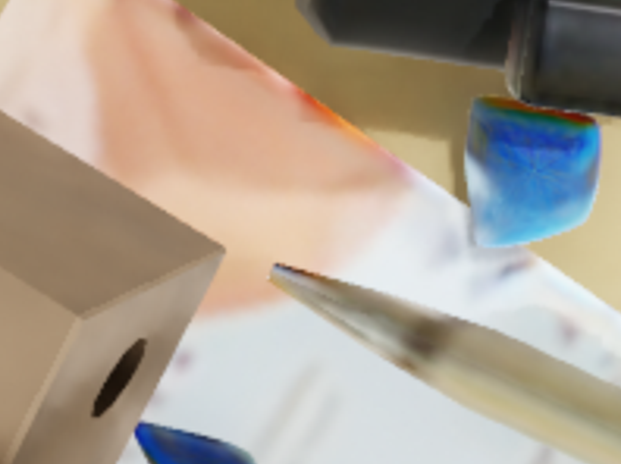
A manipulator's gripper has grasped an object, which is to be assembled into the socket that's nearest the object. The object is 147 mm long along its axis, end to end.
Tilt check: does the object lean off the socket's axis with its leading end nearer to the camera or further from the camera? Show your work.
If it were straight, the object would be seen about 79° from end-on
It's seen about 92° from end-on
Its back end leans 92 - 79 = 13° further from the camera, so its leading end points nearer to the camera
Final answer: nearer
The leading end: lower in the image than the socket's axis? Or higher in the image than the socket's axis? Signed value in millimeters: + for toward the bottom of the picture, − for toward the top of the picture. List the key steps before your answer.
Leading end at (271, 271), socket at (119, 378)
Gap along the axis ≈ 7.6 mm
Pushed straight in, it lands at (206, 231)
Its miss has a component of 170.0 px toward the top of the picture
Scale that way ≈ 10.34 px/mm
Offset = 170.0 / 10.34 = 16.4 mm
Final answer: -16.4
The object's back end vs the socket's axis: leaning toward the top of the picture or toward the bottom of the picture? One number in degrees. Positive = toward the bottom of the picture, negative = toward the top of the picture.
-7
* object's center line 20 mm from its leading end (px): (454, 356)
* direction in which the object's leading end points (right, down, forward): [-0.90, -0.43, -0.02]
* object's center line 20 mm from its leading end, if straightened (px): (446, 377)
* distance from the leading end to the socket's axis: 16.5 mm
